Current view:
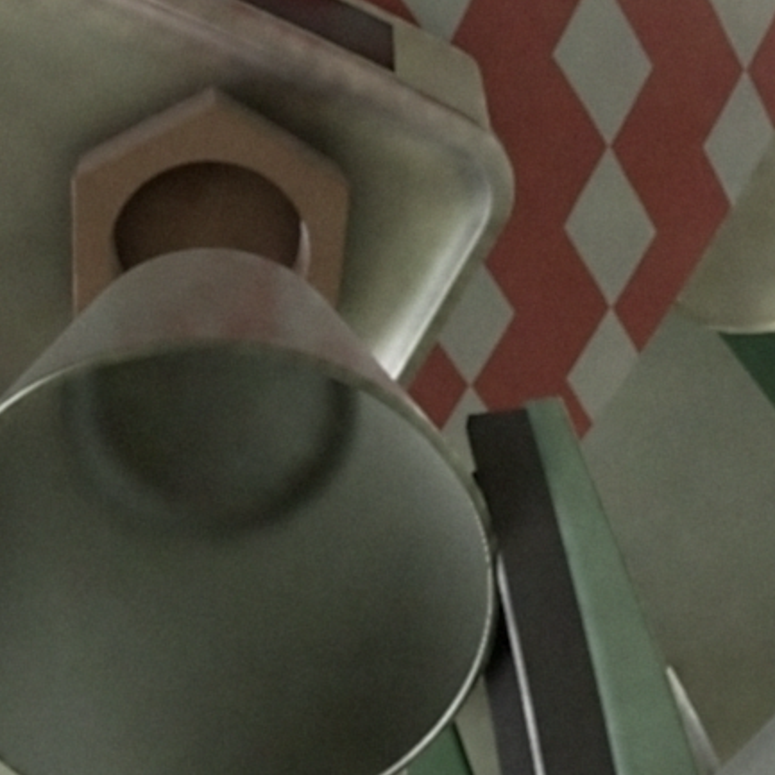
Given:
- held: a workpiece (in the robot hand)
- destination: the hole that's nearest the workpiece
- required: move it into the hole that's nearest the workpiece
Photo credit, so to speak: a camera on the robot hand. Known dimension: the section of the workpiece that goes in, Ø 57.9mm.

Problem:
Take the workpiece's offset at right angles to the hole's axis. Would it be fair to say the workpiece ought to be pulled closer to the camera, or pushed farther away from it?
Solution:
pushed
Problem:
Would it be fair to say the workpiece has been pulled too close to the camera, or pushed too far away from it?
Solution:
pulled
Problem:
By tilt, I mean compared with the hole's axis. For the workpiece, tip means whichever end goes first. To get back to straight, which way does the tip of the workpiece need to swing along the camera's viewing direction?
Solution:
Toward the camera
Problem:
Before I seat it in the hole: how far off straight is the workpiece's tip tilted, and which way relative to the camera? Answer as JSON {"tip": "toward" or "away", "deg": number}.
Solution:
{"tip": "away", "deg": 9}
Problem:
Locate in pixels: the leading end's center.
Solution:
(210, 393)
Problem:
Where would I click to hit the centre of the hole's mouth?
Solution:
(208, 257)
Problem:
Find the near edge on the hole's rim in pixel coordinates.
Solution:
(204, 160)
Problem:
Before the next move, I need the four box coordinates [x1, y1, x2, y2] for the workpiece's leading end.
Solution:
[63, 247, 357, 524]
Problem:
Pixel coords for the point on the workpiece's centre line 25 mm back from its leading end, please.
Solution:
(208, 448)
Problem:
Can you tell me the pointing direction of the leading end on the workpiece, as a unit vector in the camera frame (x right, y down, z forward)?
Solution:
[0.03, -0.34, 0.94]
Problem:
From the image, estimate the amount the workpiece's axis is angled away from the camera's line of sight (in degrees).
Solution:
21
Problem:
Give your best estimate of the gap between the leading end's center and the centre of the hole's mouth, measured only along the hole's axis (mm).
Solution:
112.3
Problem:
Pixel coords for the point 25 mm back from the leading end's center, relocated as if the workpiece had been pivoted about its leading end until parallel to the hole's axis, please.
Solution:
(212, 469)
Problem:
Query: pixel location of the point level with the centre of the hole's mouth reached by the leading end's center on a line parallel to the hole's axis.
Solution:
(203, 203)
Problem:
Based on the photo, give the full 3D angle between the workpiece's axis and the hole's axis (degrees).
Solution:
9
